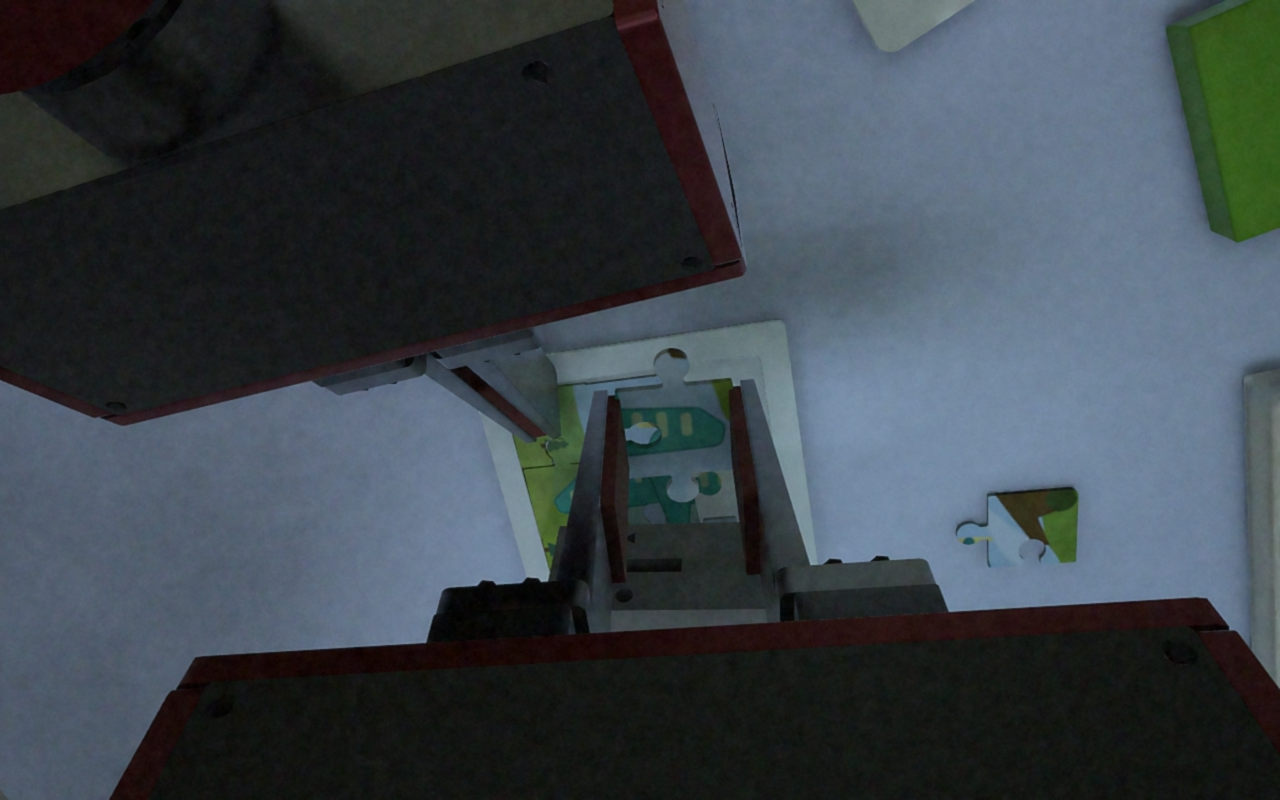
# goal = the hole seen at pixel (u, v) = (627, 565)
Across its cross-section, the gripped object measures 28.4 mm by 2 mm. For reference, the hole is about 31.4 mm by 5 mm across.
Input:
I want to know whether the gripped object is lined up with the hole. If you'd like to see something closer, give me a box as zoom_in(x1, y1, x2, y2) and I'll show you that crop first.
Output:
zoom_in(460, 220, 910, 670)
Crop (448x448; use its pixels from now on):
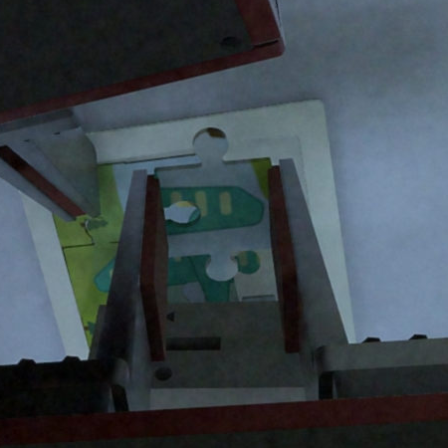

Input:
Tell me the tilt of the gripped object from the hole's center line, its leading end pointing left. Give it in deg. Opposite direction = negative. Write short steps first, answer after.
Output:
Leading end at (222, 278)
30 mm back along its center line: (214, 192)
If it were straight, that would be at (212, 192)
The difference has a component of 2.7 px right
At about 4.04 px/mm, that's 2.7 / 4.04 = 0.7 mm
Its back end leans asin(0.7 / 30) = 1° that way, so its leading end points left
Final answer: 1

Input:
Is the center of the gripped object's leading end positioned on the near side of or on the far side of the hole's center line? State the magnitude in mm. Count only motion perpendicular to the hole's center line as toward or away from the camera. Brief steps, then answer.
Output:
Leading end at (222, 278), hole at (166, 344)
Gap along the axis ≈ 26.1 mm
Pushed straight in, it lands at (230, 343)
Its miss has a component of 9.1 px to the near side
Scale that way ≈ 2.64 px/mm
Offset = 9.1 / 2.64 = 3.4 mm
Final answer: near side, 3.4 mm

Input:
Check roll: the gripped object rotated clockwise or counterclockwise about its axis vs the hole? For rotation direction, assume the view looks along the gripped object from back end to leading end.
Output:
counterclockwise

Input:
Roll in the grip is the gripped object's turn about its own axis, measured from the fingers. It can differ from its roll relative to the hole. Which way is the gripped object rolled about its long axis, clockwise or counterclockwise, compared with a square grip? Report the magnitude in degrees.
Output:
counterclockwise, 1°
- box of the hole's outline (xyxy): [112, 336, 221, 351]
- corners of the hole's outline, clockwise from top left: (115, 338), (221, 336), (220, 350), (112, 351)
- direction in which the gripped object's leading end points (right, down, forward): [0.10, 0.78, 0.62]
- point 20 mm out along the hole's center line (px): (157, 295)
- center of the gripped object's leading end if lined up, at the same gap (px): (154, 280)
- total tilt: 1°
